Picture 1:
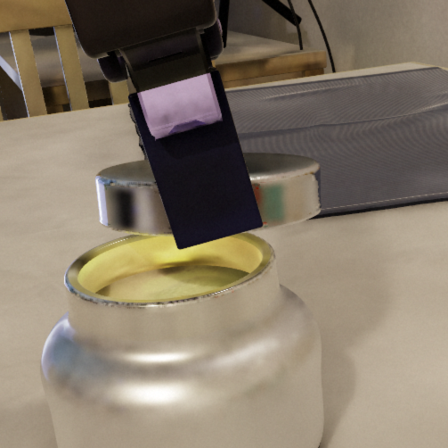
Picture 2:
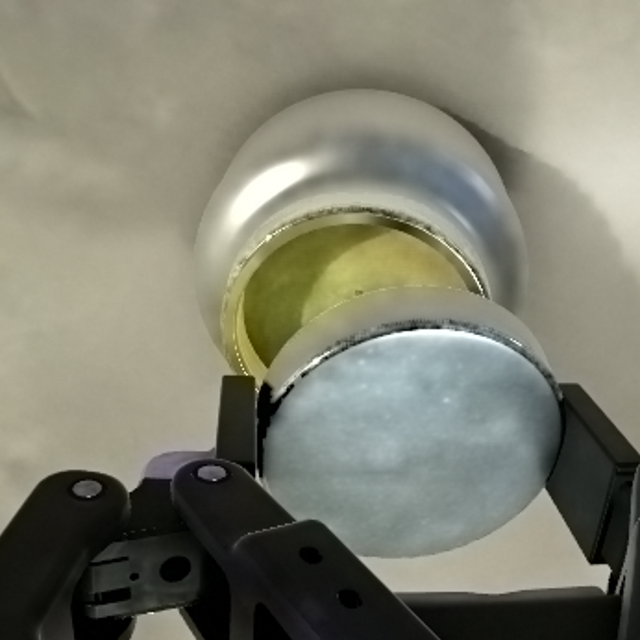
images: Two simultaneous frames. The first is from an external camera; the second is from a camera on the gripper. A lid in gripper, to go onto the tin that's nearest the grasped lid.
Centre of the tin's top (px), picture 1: [170, 260]
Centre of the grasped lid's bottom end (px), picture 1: [211, 213]
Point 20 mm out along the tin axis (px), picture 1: [160, 190]
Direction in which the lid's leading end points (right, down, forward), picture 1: [0.04, 0.94, 0.34]
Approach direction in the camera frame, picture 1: [0.07, 0.89, 0.46]
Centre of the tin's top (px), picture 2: [356, 337]
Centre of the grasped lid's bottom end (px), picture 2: [406, 415]
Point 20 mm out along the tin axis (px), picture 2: [352, 391]
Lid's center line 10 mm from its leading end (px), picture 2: [413, 446]
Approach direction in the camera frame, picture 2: [0.15, -0.50, 0.85]
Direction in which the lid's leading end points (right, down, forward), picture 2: [0.02, -0.54, 0.84]
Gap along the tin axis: 0.009 m
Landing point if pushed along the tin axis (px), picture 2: [405, 392]
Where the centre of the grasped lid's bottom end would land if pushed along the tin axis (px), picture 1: [214, 241]
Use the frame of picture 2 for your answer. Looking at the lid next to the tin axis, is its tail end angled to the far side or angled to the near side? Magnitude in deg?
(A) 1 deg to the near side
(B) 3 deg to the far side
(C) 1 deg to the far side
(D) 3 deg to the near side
B
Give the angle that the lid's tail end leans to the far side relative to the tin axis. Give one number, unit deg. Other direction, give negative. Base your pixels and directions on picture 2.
3
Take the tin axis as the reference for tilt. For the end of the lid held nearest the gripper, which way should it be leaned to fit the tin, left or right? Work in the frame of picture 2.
left
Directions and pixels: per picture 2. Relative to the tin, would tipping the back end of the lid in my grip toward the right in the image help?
No
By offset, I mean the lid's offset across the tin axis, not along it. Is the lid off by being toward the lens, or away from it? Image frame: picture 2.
Away from the lens, 14 mm.
